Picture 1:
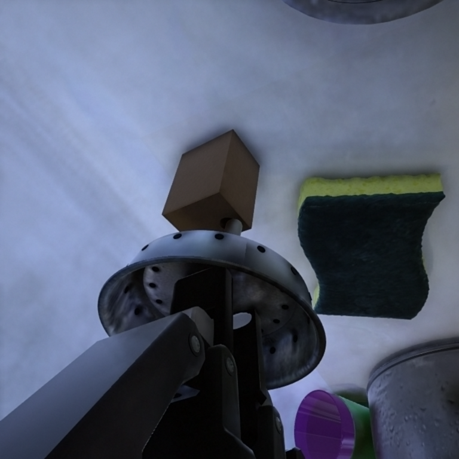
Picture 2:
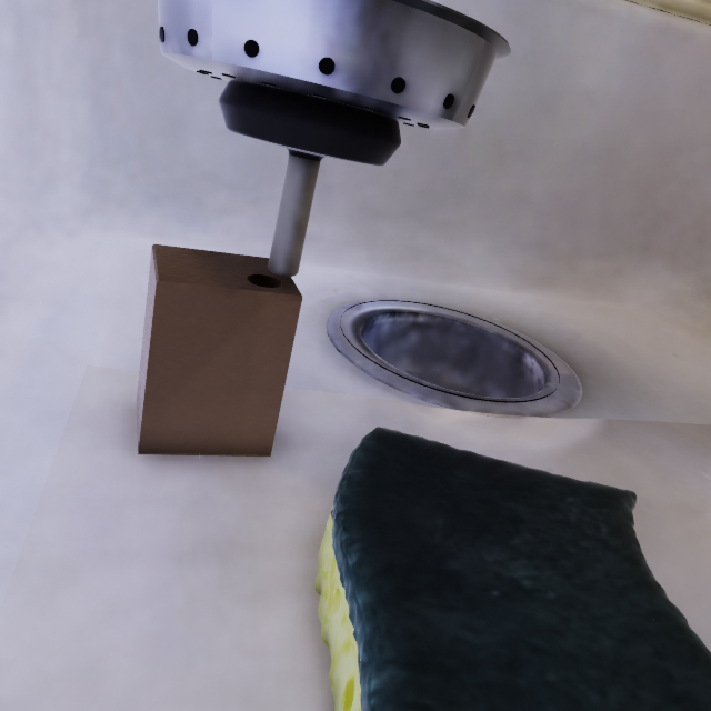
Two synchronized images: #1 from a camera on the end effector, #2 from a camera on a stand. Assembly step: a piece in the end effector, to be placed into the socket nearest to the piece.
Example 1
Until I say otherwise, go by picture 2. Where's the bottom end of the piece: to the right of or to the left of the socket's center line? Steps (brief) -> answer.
Leading end at (282, 274), socket at (264, 280)
Gap along the axis ≈ 2.1 mm
Pushed straight in, it lands at (280, 281)
Its miss has a component of 16.0 px to the right
Scale that way ≈ 3.99 px/mm
Offset = 16.0 / 3.99 = 4.0 mm
=> Right

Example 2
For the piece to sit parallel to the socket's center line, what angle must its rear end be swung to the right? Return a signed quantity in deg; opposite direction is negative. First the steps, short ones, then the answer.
Leading end at (282, 274)
50 mm back along its center line: (322, 65)
If it were straight, that would be at (321, 64)
The difference has a component of 1.9 px to the right
At about 4.44 px/mm, that's 1.9 / 4.44 = 0.4 mm
Its rear end leans asin(0.4 / 50) = 0° that way
=> 0

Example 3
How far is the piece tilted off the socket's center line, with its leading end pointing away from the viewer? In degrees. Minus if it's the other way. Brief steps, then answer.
If it were straight, the piece would be seen about 72° from end-on
It's seen about 78° from end-on
Its rear end leans 78 - 72 = 6° away from the viewer, so its leading end points toward the viewer
=> -6
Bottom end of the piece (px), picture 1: (234, 223)
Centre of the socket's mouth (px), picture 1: (228, 224)
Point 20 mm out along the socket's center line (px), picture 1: (222, 256)
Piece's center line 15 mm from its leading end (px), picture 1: (229, 246)
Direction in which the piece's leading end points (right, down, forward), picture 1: [0.16, -0.67, 0.73]
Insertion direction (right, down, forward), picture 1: [0.13, -0.74, 0.66]
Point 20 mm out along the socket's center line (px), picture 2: (278, 203)
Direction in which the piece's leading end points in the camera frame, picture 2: [-0.22, 0.93, 0.30]
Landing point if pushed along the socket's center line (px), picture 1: (235, 220)

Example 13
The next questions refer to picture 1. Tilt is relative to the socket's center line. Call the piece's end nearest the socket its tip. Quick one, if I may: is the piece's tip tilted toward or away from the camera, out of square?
Away

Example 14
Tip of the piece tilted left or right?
Right
